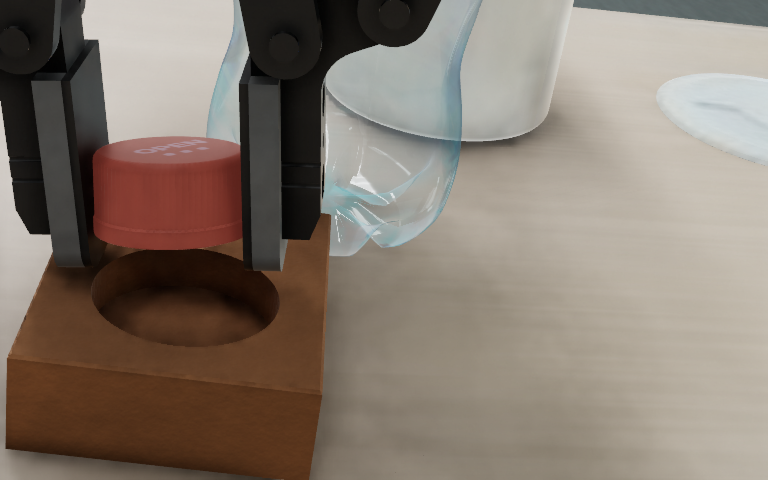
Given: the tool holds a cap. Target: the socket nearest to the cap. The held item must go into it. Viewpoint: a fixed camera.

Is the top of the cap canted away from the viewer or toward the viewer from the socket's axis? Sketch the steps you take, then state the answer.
Leading end at [173, 229]
10 mm back along its center line: [172, 176]
If it were straight, that would be at [177, 181]
The difference has a component of 6.0 px away from the viewer
At about 2.49 px/mm, that's 6.0 / 2.49 = 2.4 mm
Its top leans asin(2.4 / 10) = 14° that way, so its leading end points toward the viewer
Final answer: Away

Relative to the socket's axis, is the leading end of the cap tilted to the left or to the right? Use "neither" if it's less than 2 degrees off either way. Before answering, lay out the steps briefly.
Leading end at [173, 229]
10 mm back along its center line: [172, 176]
If it were straight, that would be at [177, 181]
The difference has a component of 6.1 px to the left
At about 5.58 px/mm, that's 6.1 / 5.58 = 1.1 mm
Its top leans asin(1.1 / 10) = 6° that way, so its leading end points to the right
Final answer: Right

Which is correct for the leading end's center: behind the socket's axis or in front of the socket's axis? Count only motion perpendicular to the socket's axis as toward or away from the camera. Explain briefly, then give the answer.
Leading end at [173, 229], socket at [186, 294]
Gap along the axis ≈ 11.3 mm
Pushed straight in, it lands at [169, 281]
Its miss has a component of 11.1 px away from the viewer
Scale that way ≈ 2.79 px/mm
Offset = 11.1 / 2.79 = 4.0 mm
Final answer: Behind

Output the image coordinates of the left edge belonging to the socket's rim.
[91, 286]

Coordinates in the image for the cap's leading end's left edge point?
[93, 230]

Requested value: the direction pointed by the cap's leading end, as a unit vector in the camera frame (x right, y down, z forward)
[-0.02, 0.96, 0.26]

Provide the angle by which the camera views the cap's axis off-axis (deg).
75 degrees
